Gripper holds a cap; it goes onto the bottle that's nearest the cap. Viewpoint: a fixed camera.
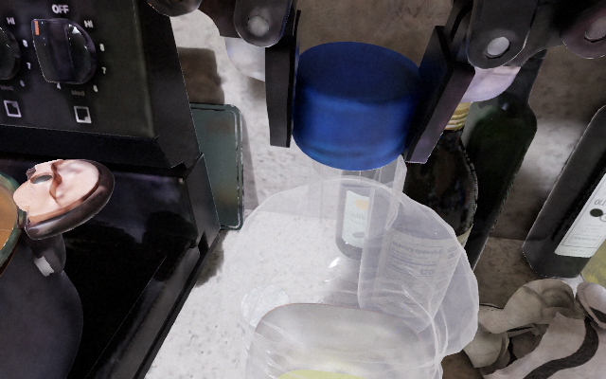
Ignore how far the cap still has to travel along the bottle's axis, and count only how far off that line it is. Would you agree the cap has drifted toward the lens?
No
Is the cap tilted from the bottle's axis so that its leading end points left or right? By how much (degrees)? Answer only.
5 deg left
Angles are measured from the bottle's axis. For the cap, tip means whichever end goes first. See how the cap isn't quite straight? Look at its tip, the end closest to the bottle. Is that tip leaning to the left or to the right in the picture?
Left
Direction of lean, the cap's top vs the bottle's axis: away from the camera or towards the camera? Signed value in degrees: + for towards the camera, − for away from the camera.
+9
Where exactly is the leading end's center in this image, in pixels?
[347, 134]
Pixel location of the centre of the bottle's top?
[356, 161]
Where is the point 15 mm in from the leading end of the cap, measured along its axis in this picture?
[354, 98]
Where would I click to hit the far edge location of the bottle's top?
[357, 138]
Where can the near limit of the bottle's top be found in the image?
[354, 190]
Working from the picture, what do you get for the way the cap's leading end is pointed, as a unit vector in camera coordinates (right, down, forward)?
[-0.05, 0.69, 0.72]
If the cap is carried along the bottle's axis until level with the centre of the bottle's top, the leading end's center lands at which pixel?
[346, 151]
